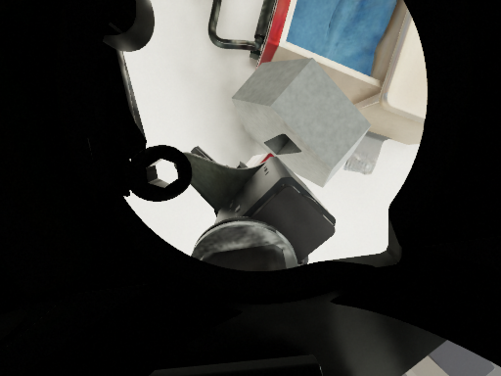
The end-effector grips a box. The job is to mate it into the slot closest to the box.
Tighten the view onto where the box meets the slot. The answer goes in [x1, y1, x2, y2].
[240, 90, 340, 190]
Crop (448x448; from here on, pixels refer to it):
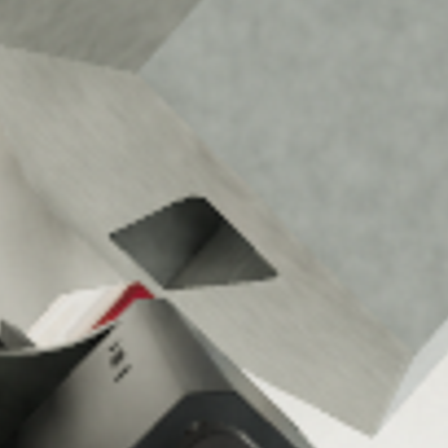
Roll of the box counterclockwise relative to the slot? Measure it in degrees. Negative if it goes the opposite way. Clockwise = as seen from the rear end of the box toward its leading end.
-1
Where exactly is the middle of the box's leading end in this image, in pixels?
(121, 311)
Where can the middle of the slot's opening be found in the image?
(178, 252)
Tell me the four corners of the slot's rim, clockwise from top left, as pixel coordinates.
(106, 235), (197, 190), (285, 277), (166, 293)
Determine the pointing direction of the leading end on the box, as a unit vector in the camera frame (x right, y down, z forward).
[0.67, -0.75, 0.01]
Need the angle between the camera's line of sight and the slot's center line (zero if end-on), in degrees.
76°
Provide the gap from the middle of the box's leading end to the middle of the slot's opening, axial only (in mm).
19.3 mm
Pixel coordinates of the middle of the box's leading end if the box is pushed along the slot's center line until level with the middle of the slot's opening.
(179, 246)
